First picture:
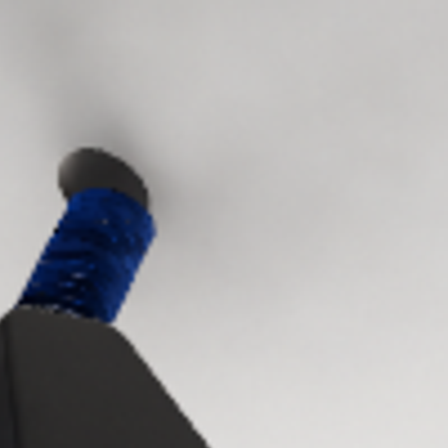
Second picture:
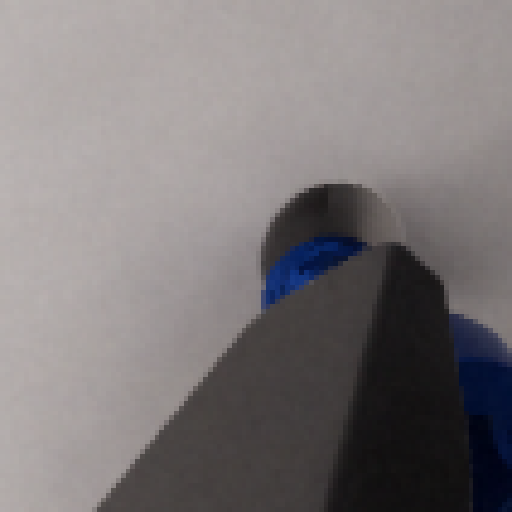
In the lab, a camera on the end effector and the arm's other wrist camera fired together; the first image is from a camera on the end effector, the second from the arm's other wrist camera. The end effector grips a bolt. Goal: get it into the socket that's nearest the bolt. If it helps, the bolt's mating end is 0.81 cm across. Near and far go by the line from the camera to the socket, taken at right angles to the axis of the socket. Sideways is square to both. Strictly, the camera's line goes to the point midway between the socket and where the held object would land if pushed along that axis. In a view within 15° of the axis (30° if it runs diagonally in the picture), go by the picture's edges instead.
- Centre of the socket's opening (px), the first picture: [102, 190]
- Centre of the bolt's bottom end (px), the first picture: [112, 218]
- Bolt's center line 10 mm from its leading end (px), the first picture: [72, 299]
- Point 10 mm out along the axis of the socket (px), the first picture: [52, 260]
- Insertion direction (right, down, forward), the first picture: [0.38, -0.53, 0.76]
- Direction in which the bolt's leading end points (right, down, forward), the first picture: [0.31, -0.60, 0.74]
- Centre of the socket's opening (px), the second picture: [333, 256]
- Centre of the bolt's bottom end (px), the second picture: [325, 295]
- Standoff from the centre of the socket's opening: 2.1 mm
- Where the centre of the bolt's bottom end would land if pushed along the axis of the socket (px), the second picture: [314, 286]
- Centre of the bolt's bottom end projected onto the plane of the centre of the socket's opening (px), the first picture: [122, 204]
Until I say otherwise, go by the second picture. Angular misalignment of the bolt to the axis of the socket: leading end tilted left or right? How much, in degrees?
Right, 5°
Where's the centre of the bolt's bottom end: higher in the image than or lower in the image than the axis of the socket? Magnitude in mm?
Lower, 1.8 mm
